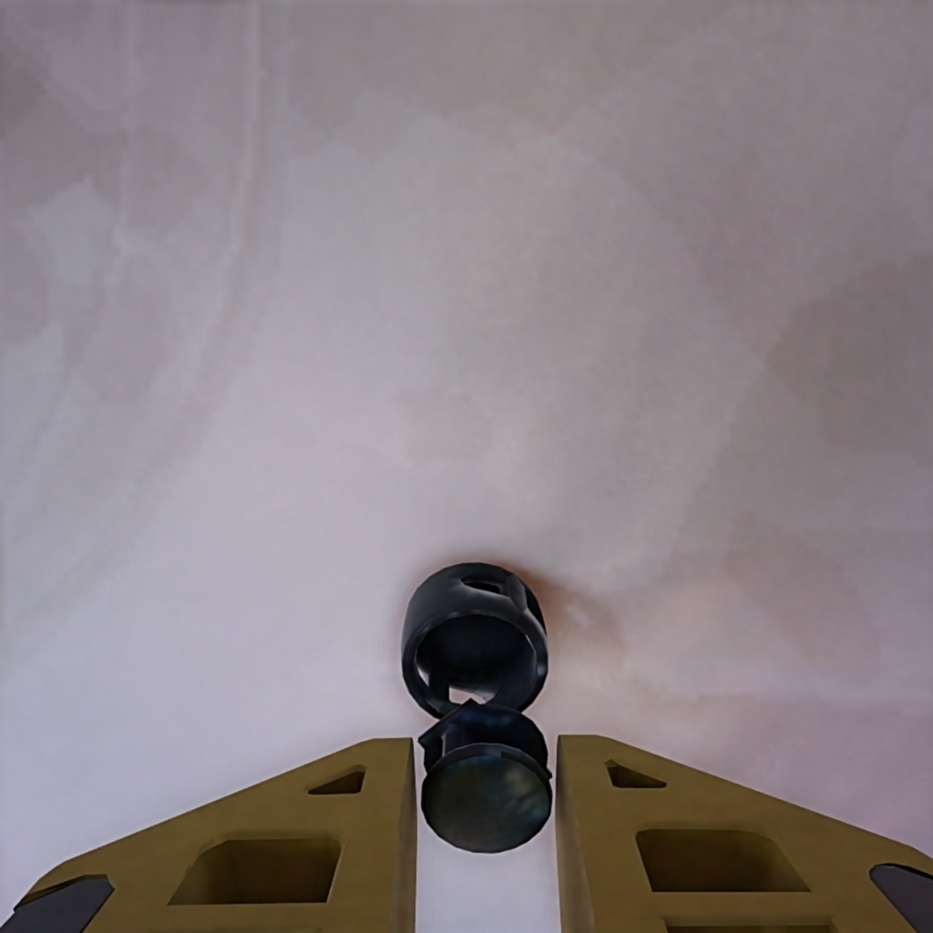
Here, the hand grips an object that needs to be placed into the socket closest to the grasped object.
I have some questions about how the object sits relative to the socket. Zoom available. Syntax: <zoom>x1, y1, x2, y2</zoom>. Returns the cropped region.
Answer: <zoom>260, 543, 650, 933</zoom>
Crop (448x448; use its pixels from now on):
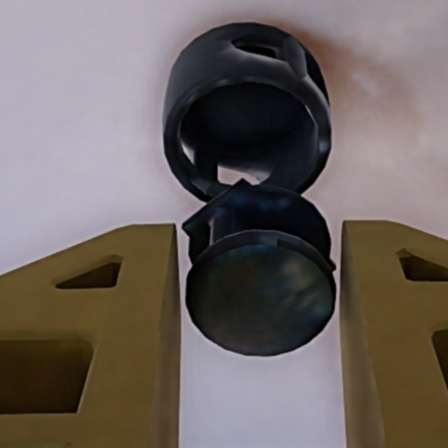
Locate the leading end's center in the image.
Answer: (259, 241)
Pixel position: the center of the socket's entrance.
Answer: (247, 144)
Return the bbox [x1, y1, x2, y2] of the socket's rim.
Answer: [178, 83, 317, 203]
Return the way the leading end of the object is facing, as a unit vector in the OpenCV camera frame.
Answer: [0.00, -0.38, 0.93]
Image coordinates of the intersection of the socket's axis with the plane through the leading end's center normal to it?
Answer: (249, 176)
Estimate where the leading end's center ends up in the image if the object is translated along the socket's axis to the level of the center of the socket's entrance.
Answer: (257, 207)
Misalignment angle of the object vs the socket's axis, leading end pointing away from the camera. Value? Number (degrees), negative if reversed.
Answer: -2
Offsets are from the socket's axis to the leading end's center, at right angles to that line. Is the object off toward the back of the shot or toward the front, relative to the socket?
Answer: Toward the back
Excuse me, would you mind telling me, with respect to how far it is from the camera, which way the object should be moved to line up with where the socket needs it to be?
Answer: Nearer the camera
